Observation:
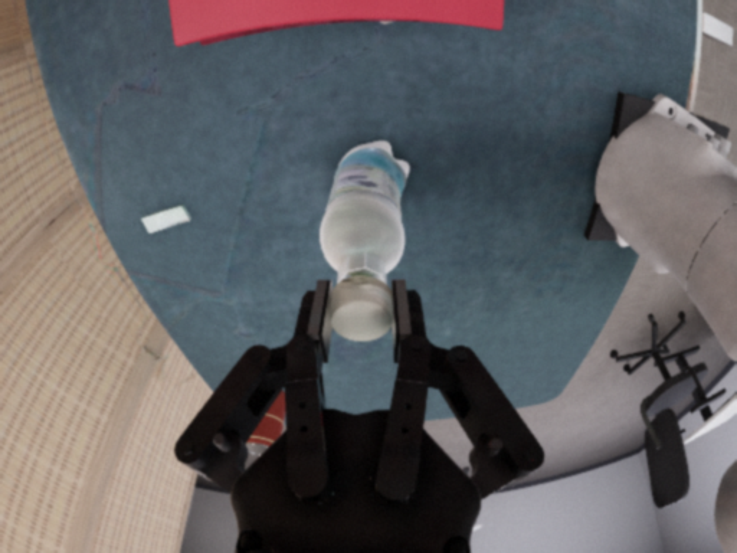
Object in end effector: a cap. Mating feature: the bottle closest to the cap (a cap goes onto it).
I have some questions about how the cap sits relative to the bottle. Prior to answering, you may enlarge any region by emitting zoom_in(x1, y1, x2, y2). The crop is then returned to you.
zoom_in(300, 190, 450, 340)
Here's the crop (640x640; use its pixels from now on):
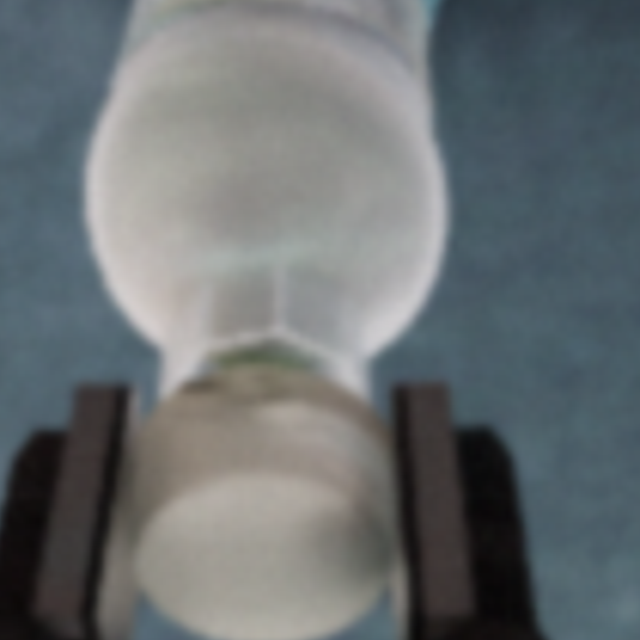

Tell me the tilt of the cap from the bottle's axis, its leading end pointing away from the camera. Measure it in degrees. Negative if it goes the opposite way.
-1

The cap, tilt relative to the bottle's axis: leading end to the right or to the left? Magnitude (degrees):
0 deg
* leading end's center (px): (265, 462)
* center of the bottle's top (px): (266, 408)
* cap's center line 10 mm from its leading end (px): (262, 523)
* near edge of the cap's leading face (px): (269, 364)
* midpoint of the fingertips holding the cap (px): (264, 473)
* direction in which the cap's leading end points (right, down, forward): [0.02, -0.66, 0.75]
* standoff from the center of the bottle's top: 7.6 mm
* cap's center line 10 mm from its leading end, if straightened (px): (263, 523)
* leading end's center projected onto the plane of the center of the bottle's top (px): (267, 419)
